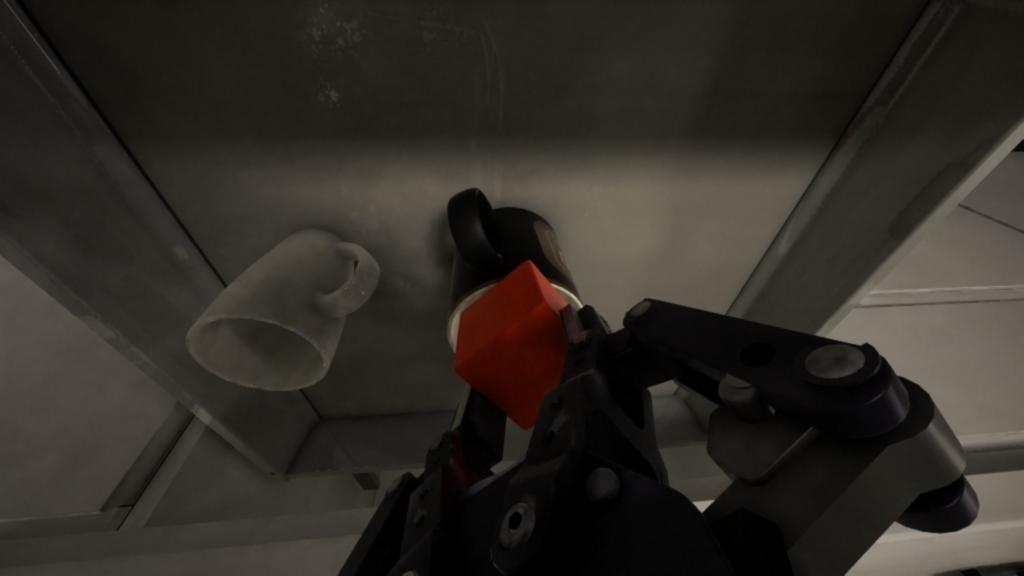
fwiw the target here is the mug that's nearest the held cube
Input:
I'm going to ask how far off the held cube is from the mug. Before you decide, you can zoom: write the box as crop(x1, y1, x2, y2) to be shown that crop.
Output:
crop(310, 160, 700, 550)
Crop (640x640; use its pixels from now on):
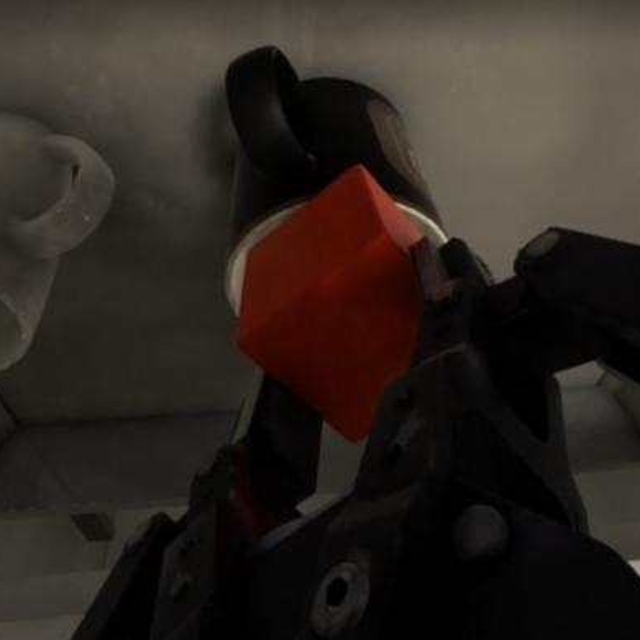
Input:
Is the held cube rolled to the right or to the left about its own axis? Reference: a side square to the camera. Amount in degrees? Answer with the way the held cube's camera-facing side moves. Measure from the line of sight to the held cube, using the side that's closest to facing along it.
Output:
left, 27°
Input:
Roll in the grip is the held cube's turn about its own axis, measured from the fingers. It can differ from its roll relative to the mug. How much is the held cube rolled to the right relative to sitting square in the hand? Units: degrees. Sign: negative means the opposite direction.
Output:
1
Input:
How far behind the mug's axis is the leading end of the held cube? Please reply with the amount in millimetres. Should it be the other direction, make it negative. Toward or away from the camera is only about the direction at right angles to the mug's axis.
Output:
-28.6
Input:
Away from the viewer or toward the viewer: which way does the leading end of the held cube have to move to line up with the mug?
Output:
away
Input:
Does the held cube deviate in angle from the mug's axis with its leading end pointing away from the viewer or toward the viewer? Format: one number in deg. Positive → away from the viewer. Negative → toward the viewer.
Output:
16
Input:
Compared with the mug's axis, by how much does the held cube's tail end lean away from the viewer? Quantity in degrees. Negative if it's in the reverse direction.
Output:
-16
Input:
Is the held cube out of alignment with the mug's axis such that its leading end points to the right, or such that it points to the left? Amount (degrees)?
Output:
left, 2°
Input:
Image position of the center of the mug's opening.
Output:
(340, 284)
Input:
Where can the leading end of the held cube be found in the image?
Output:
(347, 256)
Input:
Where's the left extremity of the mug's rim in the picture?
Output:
(233, 299)
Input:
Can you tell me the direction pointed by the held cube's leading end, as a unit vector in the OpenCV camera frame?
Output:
[-0.09, -0.42, 0.90]
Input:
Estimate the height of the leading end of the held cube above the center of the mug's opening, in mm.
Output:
12.7 mm
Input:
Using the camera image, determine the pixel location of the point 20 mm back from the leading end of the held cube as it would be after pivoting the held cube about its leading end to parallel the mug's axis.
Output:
(354, 301)
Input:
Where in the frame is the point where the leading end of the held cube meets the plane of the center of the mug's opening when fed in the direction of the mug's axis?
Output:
(343, 230)
